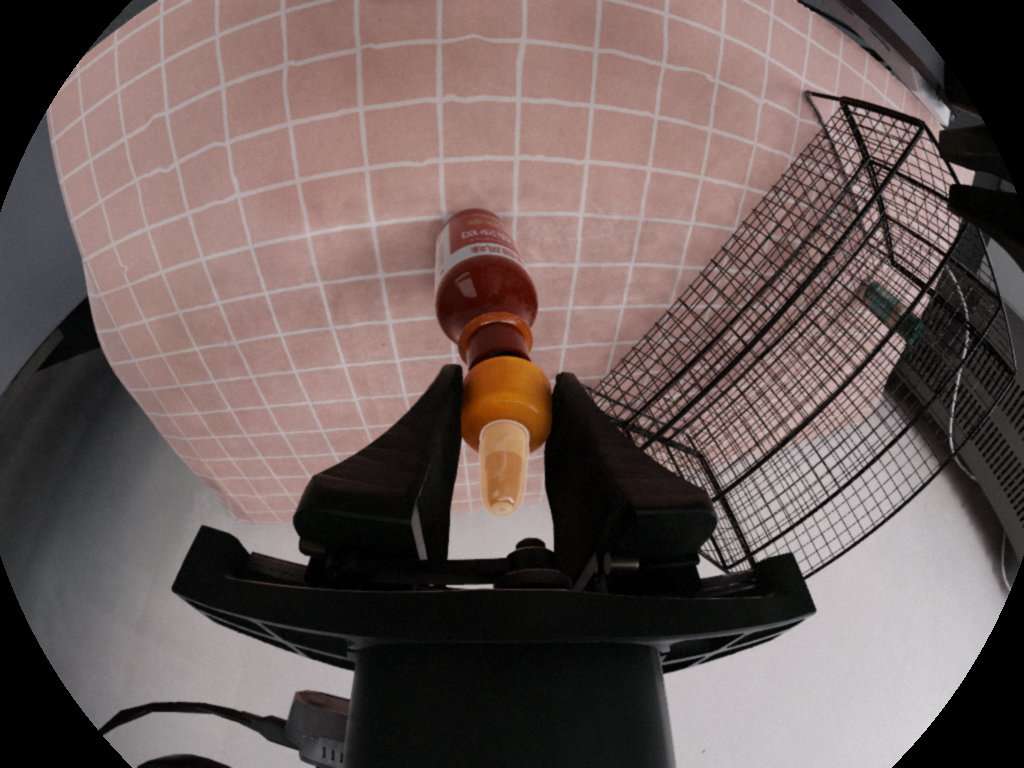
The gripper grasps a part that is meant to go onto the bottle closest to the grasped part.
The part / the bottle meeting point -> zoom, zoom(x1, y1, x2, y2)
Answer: zoom(340, 280, 630, 570)
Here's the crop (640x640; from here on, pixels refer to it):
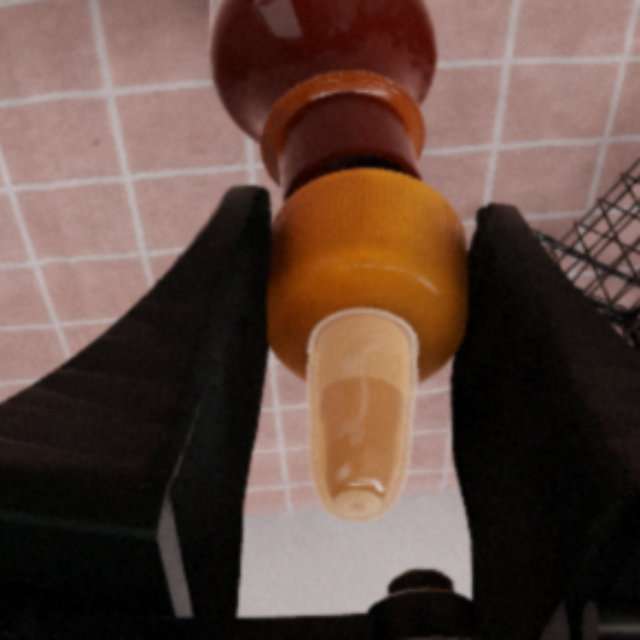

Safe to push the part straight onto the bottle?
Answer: Not yet. Swing the part's back end 8 degrees right and 5 degrees away from the camera, pivoting on its leading end. Then slide it straight on.
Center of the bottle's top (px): [355, 205]
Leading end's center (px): [367, 248]
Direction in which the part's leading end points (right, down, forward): [-0.01, -0.62, 0.78]
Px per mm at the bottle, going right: 5.8
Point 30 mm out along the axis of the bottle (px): [383, 337]

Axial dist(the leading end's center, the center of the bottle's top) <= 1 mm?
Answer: No
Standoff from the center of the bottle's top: 11.2 mm
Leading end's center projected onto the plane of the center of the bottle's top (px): [357, 203]
